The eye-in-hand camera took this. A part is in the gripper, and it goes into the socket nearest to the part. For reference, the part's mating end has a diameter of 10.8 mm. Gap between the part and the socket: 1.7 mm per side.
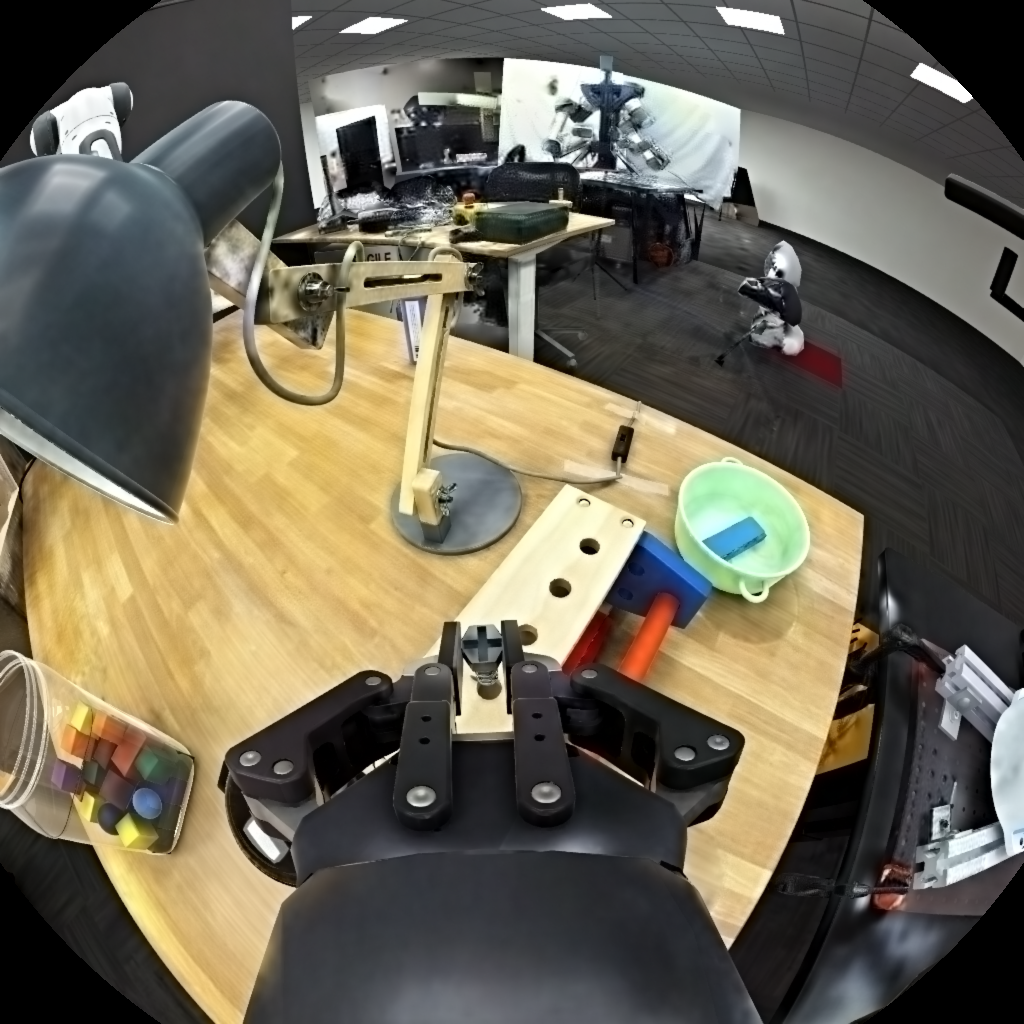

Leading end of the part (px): [487, 679]
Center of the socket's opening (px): [489, 687]
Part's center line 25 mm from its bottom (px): [485, 664]
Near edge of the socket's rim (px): [491, 699]
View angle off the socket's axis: 17 degrees
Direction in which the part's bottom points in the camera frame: [-0.01, 0.63, 0.78]
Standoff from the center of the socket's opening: 26.1 mm
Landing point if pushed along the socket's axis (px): [490, 693]
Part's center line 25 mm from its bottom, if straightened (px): [484, 663]
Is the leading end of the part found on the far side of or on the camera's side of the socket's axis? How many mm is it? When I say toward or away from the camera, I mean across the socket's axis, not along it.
3.5 mm to the camera's side
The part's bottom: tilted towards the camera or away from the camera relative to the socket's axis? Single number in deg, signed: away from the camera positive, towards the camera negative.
1
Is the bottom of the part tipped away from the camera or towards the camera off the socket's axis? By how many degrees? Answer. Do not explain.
1 degree away
